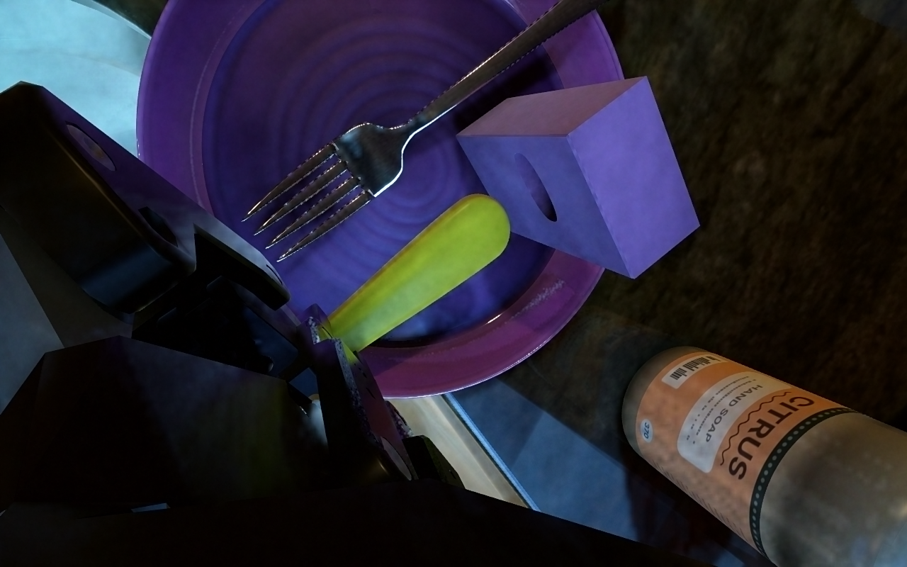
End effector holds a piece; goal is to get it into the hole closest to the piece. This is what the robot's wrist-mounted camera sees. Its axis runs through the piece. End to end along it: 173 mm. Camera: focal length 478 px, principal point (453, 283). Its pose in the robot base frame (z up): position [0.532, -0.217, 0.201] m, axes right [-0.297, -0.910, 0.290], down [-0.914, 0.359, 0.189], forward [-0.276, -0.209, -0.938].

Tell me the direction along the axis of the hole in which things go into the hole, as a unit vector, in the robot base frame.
[0.28, -0.96, 0.00]
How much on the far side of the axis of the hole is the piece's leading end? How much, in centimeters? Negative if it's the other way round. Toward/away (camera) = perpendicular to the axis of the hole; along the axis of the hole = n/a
-0.18
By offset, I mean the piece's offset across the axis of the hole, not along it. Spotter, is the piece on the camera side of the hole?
Yes
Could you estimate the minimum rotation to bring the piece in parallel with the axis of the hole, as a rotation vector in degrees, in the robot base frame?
[0, 0, -1]
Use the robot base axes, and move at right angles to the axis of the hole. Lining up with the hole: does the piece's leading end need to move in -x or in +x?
-x
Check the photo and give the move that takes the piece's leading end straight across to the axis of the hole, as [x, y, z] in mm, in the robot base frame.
[-1.2, -0.4, -1.6]
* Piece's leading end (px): (503, 209)
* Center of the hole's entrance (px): (535, 188)
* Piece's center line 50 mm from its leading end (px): (380, 304)
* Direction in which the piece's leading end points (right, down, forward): [0.78, -0.61, 0.11]
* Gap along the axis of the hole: 1.37 cm
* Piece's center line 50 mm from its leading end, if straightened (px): (379, 303)
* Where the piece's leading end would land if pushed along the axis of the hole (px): (536, 185)
